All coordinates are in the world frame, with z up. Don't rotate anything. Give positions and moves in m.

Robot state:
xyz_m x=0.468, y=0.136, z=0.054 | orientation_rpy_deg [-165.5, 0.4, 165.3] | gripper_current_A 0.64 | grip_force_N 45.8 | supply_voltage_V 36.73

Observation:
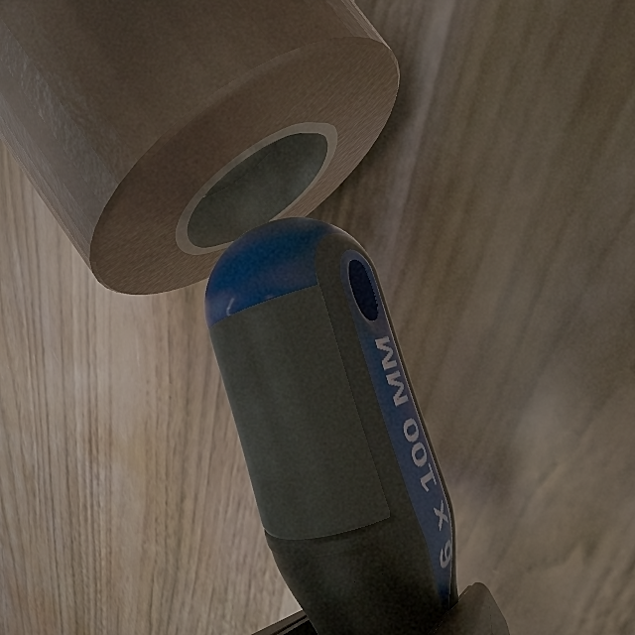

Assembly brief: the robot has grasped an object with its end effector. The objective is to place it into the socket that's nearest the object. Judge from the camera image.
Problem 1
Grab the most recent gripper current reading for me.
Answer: 0.64 A
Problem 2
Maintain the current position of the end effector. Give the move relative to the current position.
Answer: x=0.000, y=0.000, z=0.000
